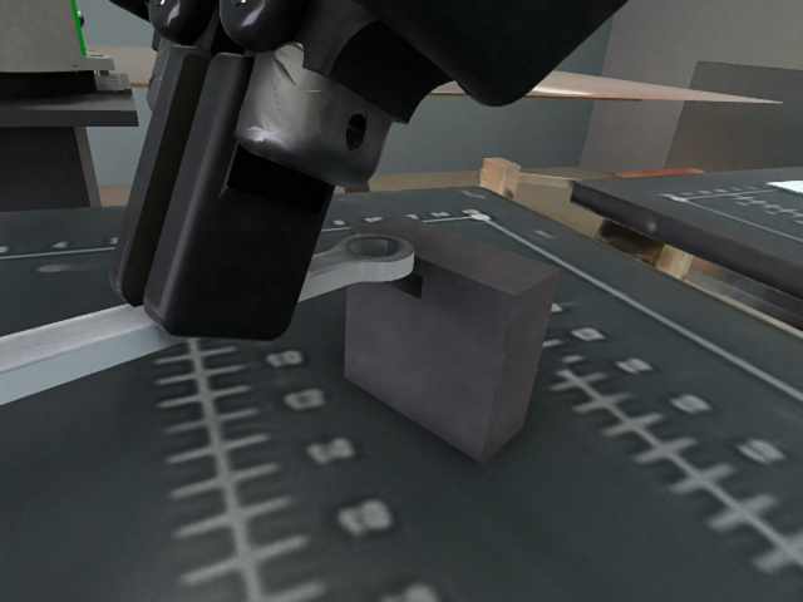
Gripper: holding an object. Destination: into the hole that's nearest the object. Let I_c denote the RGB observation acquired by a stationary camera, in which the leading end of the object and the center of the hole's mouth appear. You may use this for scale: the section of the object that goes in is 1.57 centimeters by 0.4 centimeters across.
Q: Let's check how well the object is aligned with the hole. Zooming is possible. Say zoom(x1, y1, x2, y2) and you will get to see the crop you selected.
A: zoom(300, 150, 520, 370)
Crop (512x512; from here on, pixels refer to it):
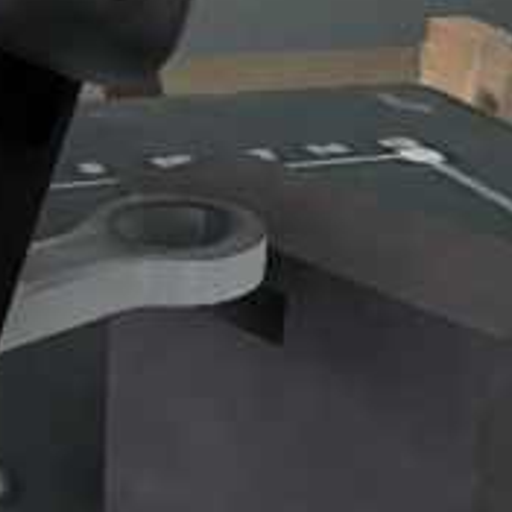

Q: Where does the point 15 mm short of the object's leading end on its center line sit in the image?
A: (115, 265)

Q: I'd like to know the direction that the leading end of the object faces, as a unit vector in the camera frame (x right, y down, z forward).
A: [0.70, -0.28, 0.66]

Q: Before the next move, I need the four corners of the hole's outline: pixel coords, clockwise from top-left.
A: (155, 239), (287, 295), (281, 347), (152, 289)

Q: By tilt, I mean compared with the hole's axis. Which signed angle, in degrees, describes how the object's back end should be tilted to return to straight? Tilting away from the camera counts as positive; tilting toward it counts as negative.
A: -3°

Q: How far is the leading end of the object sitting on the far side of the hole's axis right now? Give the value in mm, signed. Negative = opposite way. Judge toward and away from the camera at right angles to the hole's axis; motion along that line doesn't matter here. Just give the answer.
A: -7.8

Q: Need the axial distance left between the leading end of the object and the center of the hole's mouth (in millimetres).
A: 1.8

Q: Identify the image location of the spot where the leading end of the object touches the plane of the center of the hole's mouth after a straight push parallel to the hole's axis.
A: (252, 223)

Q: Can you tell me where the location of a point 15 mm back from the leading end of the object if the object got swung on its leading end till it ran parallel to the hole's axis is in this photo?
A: (124, 270)

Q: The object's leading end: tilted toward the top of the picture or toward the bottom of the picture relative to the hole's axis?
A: Down

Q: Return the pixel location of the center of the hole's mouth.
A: (216, 292)

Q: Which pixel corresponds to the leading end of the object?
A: (240, 228)

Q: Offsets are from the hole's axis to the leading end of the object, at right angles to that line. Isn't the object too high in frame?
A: Yes

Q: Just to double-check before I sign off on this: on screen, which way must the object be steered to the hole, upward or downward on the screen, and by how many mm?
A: Downward, 4.9 mm

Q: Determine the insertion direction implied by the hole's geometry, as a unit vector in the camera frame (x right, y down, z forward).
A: [0.65, -0.31, 0.69]

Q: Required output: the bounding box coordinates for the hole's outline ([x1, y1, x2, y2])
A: [152, 239, 287, 347]
